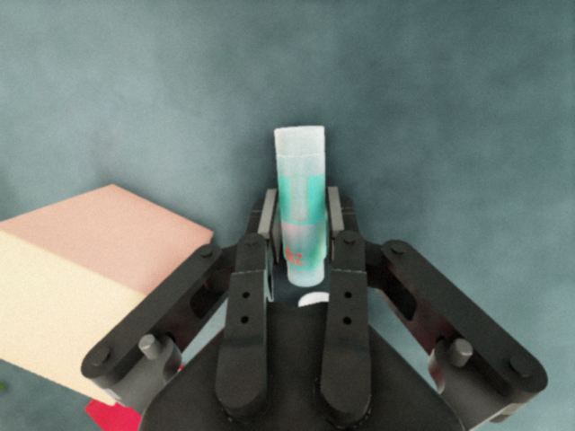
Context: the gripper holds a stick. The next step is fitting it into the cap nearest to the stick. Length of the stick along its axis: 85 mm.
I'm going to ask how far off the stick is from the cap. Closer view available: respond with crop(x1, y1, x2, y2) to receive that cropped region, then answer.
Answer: crop(210, 120, 420, 330)
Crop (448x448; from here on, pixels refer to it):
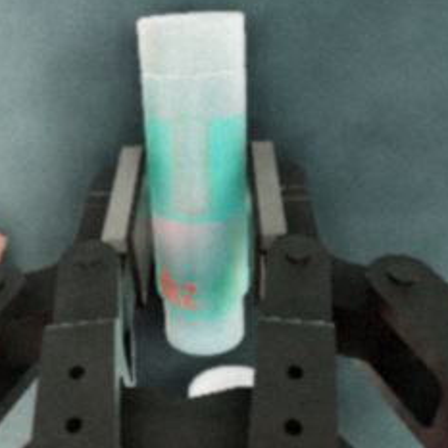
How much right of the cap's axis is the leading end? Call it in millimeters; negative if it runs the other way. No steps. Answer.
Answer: -7
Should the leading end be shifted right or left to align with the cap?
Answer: right
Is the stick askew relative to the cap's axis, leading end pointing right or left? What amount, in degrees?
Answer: left, 1 degree
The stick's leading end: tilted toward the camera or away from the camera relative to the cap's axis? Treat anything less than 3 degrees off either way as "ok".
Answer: ok
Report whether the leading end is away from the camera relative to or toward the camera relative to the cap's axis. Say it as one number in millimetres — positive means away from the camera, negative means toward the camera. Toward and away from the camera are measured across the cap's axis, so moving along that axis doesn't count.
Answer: 2
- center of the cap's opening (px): [231, 390]
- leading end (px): [204, 333]
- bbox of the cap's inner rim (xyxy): [193, 368, 269, 415]
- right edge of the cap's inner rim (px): [270, 389]
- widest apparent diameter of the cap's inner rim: 76 px
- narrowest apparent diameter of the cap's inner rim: 47 px
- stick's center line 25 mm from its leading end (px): [201, 252]
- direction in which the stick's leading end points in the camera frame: [0.06, 0.94, 0.35]
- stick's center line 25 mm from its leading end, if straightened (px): [200, 251]
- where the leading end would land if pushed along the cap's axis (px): [208, 386]
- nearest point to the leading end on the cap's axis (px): [229, 336]
